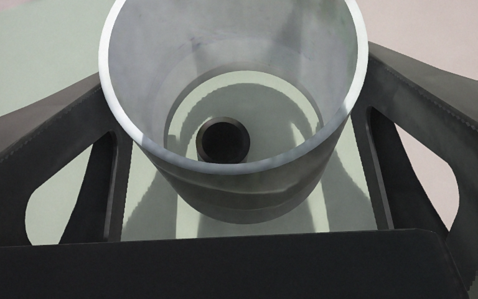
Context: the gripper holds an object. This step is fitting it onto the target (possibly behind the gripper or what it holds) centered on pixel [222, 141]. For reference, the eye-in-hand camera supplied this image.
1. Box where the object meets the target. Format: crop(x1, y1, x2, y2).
crop(120, 0, 400, 280)
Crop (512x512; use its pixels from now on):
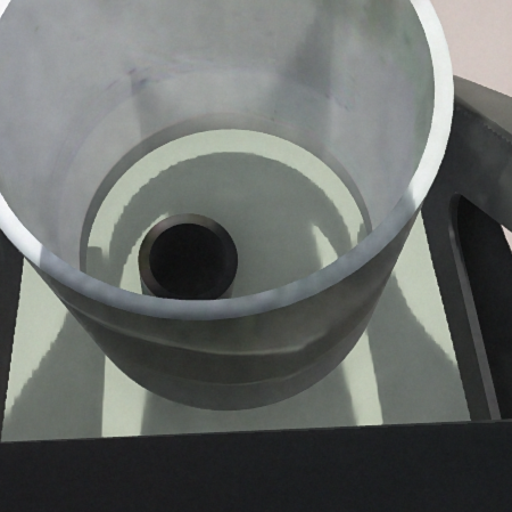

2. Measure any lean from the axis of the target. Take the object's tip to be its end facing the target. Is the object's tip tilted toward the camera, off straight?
No.

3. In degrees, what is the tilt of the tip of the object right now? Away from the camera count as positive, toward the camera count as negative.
+1.5°

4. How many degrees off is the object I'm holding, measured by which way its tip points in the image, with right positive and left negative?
5.6°

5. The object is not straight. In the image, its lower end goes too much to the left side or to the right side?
right

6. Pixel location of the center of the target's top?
(188,258)

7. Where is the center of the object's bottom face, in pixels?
(226,257)

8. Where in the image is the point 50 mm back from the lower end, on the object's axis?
(207,117)

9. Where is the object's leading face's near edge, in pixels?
(214,410)

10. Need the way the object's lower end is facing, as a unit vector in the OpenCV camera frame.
[0.06, 0.31, 0.95]

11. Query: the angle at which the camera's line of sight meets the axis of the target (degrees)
20.3°

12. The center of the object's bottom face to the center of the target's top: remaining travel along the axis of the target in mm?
3.4 mm

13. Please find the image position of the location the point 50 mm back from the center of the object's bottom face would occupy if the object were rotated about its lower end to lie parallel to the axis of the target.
(249,110)

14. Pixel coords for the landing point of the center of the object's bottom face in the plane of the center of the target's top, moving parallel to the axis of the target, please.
(225,263)

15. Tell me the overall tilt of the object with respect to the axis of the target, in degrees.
5.8°
